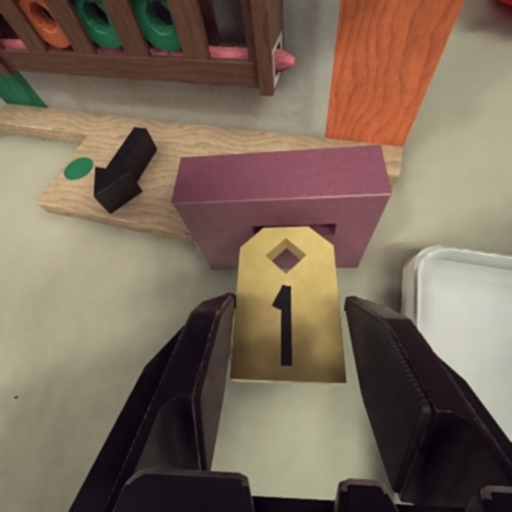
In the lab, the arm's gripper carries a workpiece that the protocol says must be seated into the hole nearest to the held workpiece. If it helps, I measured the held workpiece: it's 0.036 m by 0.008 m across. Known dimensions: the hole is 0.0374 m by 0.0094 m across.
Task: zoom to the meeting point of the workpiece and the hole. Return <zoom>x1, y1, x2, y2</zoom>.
<zoom>150, 160, 440, 450</zoom>
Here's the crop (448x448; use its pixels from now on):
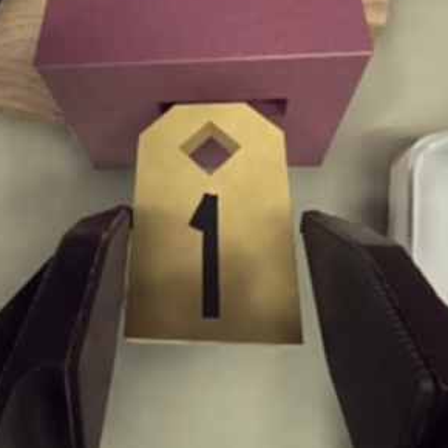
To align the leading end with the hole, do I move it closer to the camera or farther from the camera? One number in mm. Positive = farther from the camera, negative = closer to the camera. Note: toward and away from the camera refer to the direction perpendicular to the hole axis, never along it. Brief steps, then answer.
Leading end at x=210, y=111, hole at x=221, y=109
Gap along the axis ≈ 7.4 mm
Pushed straight in, it lands at x=209, y=88
Its miss has a component of 21.0 px closer to the camera
Scale that way ≈ 1.97 px/mm
Offset = 21.0 / 1.97 = 10.7 mm
Final answer: 10.7
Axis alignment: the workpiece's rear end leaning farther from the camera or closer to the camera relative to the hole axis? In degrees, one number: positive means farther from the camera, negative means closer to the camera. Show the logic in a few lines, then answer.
If it were straight, the workpiece would be seen about 57° from end-on
It's seen about 57° from end-on
Its rear end leans 57 - 57 = 0°
Final answer: 0
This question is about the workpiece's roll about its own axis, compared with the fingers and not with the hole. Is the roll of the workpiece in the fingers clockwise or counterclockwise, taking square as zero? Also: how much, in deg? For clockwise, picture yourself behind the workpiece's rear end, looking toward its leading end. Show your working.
Across its leading end, its midline runs from x=171, y=112 to x=250, y=110
Square in the fingers, that would run from x=170, y=110 to x=249, y=112
So it's rolled about 6° counterclockwise
Final answer: counterclockwise, 6°
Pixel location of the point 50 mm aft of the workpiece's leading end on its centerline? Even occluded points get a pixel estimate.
x=211, y=308
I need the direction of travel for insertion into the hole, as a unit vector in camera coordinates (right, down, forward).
[0.04, -0.88, 0.46]
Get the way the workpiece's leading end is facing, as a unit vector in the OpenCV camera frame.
[0.04, -0.88, 0.47]
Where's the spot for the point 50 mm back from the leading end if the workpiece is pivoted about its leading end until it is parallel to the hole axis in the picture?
x=212, y=308
